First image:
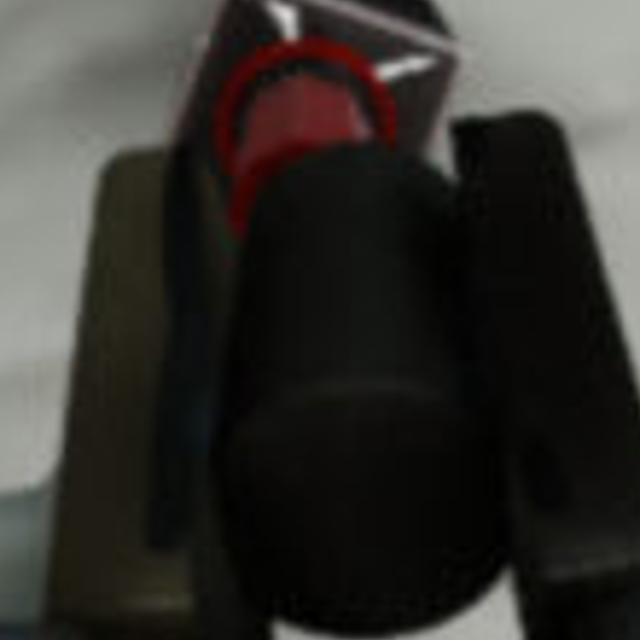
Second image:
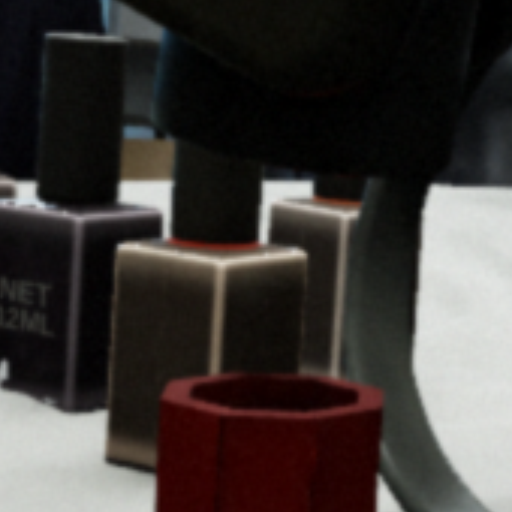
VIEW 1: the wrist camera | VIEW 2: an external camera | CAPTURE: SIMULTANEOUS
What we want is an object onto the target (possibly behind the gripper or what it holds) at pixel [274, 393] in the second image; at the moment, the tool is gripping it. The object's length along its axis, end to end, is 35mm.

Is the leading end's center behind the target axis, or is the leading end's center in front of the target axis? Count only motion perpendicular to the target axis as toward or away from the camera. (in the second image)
behind

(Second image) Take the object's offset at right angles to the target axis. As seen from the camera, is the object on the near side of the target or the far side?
far

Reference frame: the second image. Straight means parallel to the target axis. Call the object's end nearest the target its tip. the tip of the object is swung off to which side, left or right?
left

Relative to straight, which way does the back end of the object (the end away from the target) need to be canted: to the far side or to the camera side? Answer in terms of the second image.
Far side

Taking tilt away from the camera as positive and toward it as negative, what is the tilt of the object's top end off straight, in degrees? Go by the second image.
-6°
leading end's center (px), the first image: (359, 247)
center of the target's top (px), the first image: (305, 214)
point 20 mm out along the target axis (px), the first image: (309, 293)
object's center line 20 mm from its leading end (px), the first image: (360, 383)
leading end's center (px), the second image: (302, 143)
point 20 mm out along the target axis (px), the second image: (297, 38)
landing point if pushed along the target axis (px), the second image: (286, 380)
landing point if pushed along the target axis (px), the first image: (350, 196)
